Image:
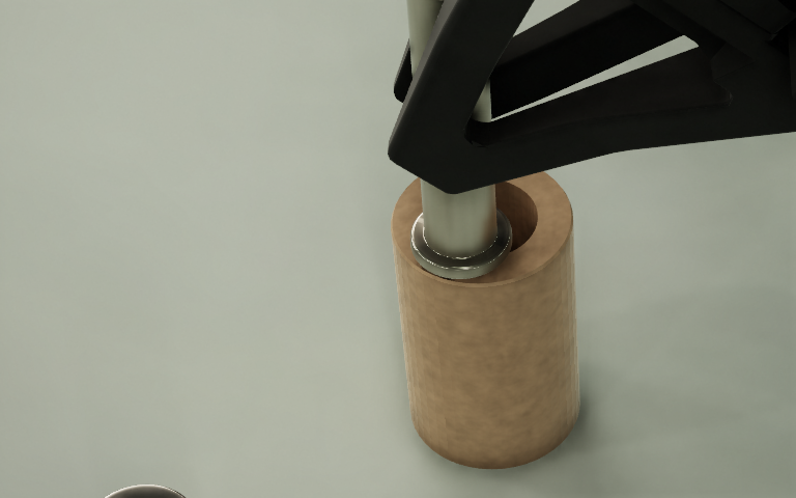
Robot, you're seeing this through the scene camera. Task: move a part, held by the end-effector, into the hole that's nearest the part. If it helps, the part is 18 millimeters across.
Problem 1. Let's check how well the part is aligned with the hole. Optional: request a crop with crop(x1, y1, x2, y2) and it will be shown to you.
crop(300, 110, 560, 370)
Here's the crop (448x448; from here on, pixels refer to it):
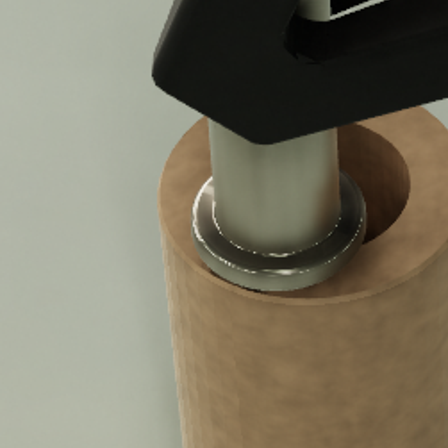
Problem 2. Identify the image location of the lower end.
(279, 230)
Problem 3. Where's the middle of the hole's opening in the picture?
(313, 186)
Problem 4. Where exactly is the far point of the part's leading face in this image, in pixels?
(274, 168)
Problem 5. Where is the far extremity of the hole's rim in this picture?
(308, 118)
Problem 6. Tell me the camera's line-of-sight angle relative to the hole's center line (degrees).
45
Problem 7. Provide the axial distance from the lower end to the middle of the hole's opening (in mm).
0
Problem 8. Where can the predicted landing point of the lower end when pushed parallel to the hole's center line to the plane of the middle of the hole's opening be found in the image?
(279, 232)
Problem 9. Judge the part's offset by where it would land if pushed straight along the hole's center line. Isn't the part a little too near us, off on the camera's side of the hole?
Yes
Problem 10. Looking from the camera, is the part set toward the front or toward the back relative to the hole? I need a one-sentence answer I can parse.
It is set toward the front.
